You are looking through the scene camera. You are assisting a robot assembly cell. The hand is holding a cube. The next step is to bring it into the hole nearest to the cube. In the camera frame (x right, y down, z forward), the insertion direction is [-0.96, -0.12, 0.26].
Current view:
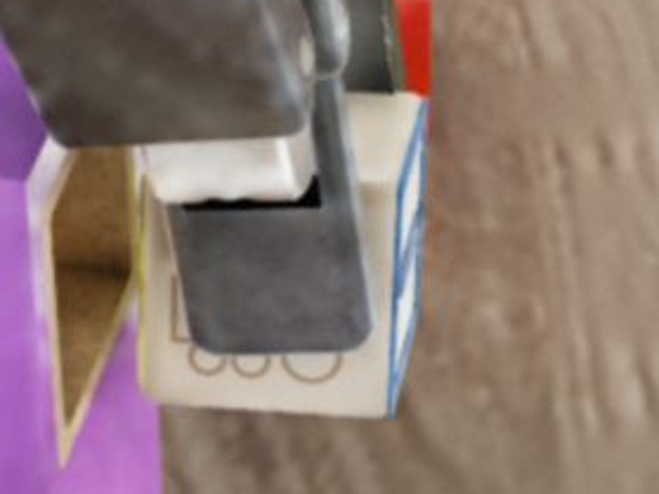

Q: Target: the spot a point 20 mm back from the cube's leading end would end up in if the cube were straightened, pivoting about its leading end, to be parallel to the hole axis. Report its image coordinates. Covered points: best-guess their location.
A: (321, 259)
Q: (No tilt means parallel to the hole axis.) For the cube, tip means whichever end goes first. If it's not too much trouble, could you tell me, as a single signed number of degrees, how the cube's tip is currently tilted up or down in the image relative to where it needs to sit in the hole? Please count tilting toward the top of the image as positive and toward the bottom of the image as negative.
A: -2°
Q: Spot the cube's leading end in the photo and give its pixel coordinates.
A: (159, 239)
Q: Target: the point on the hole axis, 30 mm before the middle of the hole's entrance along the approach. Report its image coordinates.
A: (348, 277)
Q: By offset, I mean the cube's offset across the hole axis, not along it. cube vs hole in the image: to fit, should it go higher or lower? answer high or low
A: low
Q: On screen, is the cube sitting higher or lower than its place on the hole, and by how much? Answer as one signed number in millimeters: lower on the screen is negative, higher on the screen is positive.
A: +1.8 mm
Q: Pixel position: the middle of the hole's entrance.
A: (93, 246)
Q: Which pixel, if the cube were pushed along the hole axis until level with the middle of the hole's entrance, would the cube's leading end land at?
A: (131, 236)
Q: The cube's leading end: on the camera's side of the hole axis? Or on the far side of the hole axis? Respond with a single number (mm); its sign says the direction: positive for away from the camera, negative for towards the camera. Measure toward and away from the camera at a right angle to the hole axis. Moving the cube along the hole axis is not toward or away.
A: +18.6
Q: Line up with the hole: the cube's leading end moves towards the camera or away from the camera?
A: towards
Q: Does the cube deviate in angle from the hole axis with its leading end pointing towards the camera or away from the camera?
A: towards
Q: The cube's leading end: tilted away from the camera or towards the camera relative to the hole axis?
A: towards
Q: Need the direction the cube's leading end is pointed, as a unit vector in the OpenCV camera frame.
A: [-0.98, -0.08, 0.20]
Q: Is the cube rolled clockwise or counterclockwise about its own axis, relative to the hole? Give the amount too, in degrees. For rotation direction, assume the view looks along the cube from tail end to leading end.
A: 14° clockwise
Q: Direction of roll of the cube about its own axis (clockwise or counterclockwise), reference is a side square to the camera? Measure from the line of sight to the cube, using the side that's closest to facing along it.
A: counterclockwise
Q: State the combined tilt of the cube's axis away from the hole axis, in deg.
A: 4
